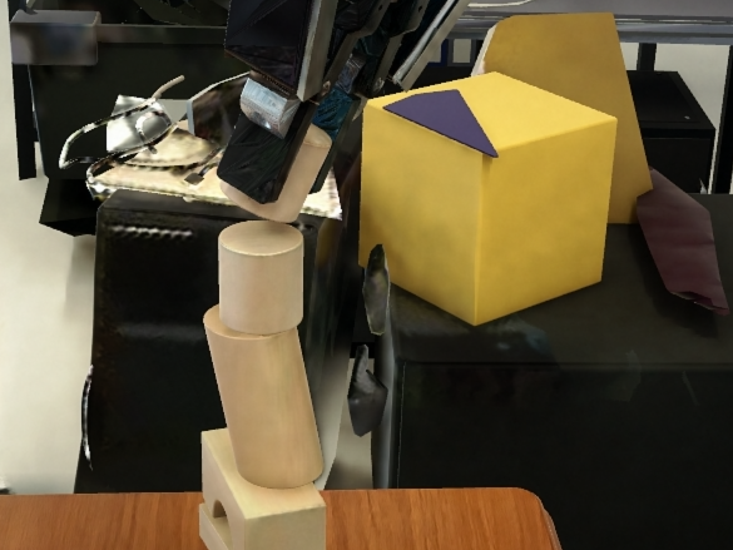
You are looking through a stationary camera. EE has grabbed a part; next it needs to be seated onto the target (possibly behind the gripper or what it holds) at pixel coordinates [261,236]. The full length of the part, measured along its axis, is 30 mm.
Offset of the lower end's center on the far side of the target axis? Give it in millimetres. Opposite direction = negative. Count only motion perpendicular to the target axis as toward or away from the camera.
11
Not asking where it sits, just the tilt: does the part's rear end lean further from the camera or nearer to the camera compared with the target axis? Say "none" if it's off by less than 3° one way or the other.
none
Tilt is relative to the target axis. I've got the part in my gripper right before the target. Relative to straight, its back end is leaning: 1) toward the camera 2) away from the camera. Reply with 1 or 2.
2
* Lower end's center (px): (257, 201)
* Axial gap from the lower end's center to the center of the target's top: 8 mm
